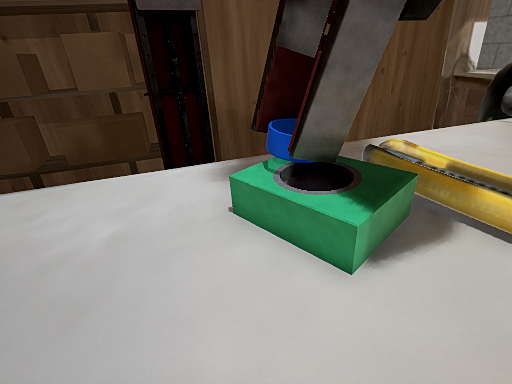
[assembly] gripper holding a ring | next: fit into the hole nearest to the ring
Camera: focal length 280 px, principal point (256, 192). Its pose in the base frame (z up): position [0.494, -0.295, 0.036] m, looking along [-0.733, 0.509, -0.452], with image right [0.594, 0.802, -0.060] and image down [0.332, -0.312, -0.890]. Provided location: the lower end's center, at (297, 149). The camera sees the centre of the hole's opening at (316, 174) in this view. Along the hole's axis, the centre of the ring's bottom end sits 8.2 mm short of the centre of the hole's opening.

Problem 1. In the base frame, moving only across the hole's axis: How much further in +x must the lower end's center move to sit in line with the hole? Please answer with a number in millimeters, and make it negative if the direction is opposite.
16.4
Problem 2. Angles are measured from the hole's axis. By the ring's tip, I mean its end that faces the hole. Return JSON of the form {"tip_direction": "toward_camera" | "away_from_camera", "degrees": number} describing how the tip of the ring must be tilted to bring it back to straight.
{"tip_direction": "toward_camera", "degrees": 2}
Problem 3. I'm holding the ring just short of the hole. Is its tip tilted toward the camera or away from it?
Away from the camera.
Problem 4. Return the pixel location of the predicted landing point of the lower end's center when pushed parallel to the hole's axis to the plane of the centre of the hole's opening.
(297, 164)
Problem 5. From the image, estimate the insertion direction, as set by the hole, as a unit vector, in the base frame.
[0.00, 0.00, -1.00]
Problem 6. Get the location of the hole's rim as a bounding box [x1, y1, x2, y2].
[279, 161, 354, 191]
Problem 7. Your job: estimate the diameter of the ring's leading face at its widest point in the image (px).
64 px
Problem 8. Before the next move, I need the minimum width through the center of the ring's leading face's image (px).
23 px
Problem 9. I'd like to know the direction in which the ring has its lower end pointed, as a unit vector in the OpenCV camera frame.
[-0.05, 0.87, 0.50]
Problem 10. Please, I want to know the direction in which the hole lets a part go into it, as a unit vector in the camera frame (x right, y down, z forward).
[0.06, 0.89, 0.45]
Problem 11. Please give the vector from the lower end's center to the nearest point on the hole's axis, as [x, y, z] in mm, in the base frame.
[16.4, -3.1, 0.0]
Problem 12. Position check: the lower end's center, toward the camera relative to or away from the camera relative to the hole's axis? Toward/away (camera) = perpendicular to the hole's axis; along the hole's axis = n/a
Away
